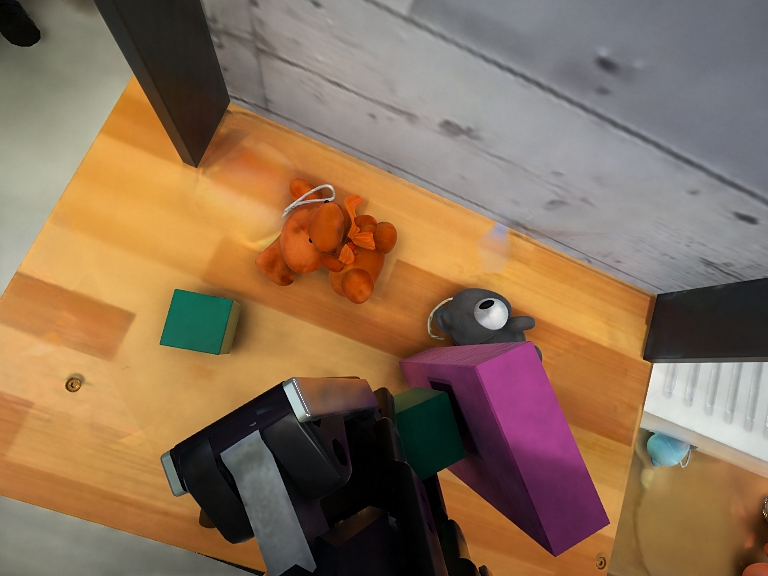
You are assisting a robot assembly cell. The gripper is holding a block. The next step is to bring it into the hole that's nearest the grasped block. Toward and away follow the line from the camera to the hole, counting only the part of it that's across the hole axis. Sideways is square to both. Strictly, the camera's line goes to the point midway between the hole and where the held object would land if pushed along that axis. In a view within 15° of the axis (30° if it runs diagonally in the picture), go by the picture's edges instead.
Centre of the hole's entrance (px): x=451, y=414

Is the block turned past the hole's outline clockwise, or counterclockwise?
clockwise

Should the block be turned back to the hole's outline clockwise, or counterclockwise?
counterclockwise
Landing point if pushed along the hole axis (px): x=448, y=414
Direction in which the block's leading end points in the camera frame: [0.88, -0.25, 0.41]
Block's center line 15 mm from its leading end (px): x=412, y=431
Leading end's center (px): x=439, y=418
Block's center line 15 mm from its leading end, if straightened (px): x=410, y=432
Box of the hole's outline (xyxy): [429, 380, 478, 454]
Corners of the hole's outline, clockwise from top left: x=429, y=380, x=450, y=384, x=478, y=454, x=452, y=439

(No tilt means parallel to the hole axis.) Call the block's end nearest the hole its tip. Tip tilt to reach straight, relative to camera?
12° toward the camera.

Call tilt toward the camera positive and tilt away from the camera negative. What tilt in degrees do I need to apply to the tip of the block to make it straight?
+12°
